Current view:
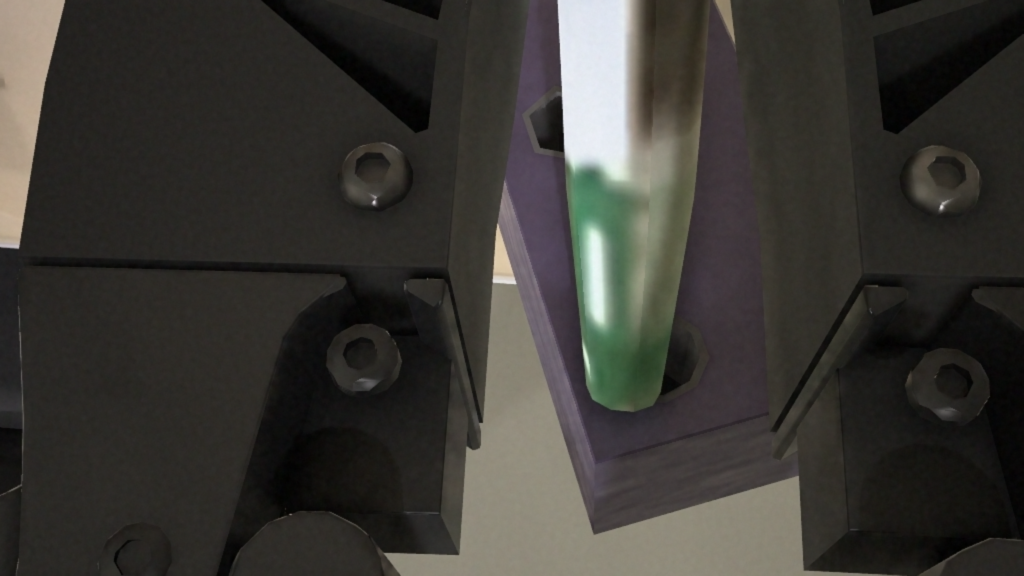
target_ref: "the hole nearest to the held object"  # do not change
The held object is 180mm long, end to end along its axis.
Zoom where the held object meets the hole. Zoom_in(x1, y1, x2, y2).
zoom_in(330, 56, 850, 576)
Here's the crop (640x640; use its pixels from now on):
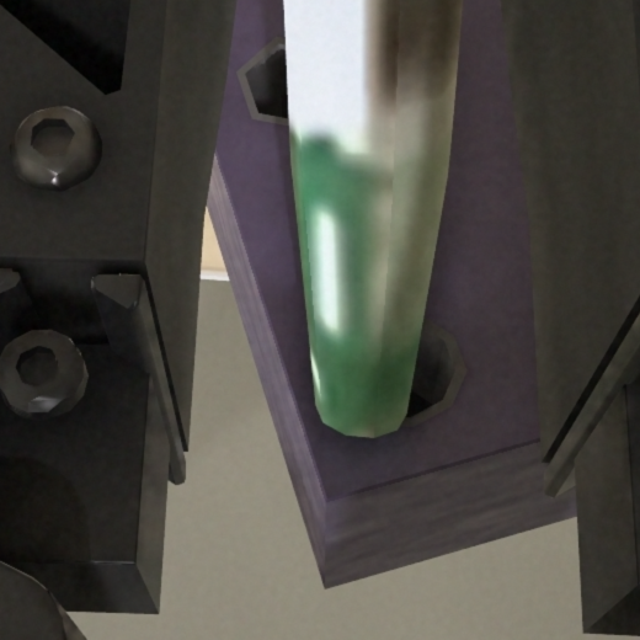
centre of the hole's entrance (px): [393, 368]
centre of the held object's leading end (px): [361, 413]
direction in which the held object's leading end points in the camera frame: [0.05, 0.76, 0.65]
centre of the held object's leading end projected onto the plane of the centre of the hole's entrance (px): [360, 421]

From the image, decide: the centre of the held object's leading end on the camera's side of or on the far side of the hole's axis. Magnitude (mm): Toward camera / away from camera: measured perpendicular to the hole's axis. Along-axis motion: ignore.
6.3 mm to the camera's side

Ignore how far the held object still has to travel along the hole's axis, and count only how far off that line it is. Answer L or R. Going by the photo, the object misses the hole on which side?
L

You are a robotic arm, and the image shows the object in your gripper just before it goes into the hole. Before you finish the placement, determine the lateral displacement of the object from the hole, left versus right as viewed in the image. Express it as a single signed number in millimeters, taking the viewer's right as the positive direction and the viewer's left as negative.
-2.8 mm

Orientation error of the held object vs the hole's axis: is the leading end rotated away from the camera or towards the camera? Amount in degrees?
24° towards

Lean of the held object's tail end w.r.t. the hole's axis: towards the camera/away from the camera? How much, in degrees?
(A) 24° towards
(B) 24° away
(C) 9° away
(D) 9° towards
B
